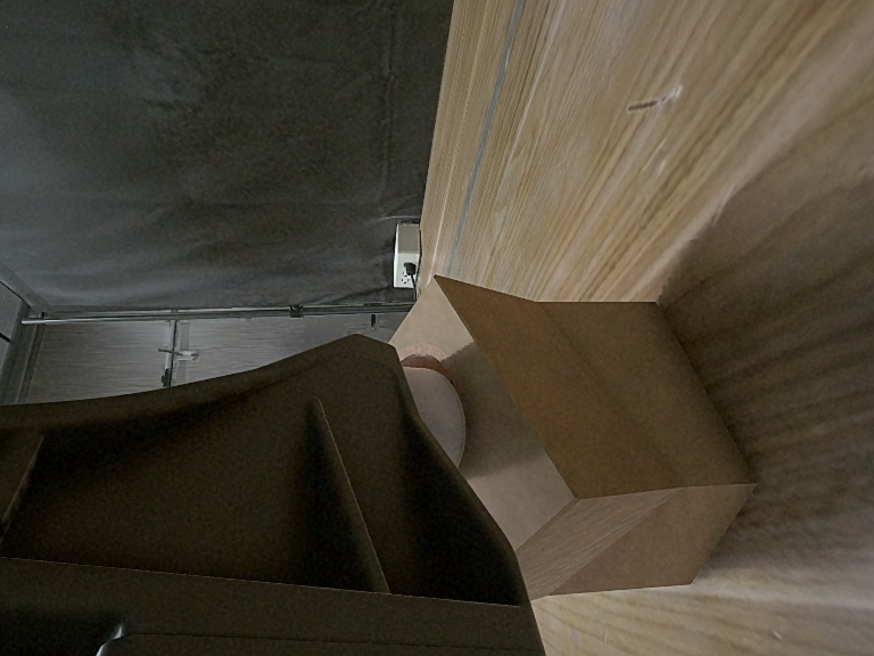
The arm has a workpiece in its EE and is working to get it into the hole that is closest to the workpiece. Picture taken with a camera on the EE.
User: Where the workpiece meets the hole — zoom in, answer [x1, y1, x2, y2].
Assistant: [250, 230, 580, 560]
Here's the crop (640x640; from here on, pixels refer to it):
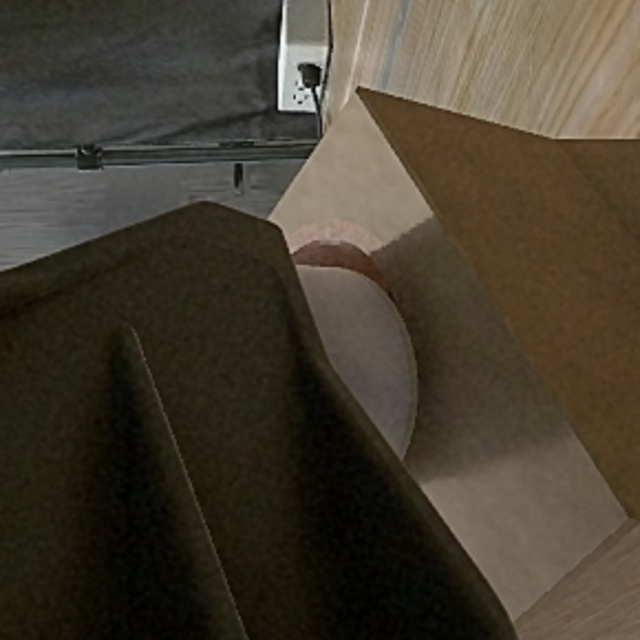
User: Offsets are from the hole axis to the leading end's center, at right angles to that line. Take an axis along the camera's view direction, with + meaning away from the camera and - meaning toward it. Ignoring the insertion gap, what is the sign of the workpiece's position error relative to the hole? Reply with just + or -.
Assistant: -
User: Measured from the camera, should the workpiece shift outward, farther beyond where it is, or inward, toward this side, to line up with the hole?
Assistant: Outward
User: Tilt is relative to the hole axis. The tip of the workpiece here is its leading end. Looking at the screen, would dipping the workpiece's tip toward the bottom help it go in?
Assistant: Yes
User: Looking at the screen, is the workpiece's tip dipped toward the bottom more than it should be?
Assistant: No
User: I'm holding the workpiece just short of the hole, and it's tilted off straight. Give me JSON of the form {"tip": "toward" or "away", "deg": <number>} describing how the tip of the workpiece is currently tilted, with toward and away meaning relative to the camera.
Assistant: {"tip": "away", "deg": 2}
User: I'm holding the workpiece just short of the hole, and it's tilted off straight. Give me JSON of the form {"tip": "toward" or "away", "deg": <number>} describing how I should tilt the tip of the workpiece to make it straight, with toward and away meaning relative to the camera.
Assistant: {"tip": "toward", "deg": 2}
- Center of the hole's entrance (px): (319, 360)
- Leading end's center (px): (337, 383)
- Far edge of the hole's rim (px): (248, 358)
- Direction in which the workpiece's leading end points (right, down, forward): [0.73, 0.09, 0.68]
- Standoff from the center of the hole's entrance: 1.9 mm
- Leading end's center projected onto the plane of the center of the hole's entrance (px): (346, 384)
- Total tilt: 3°
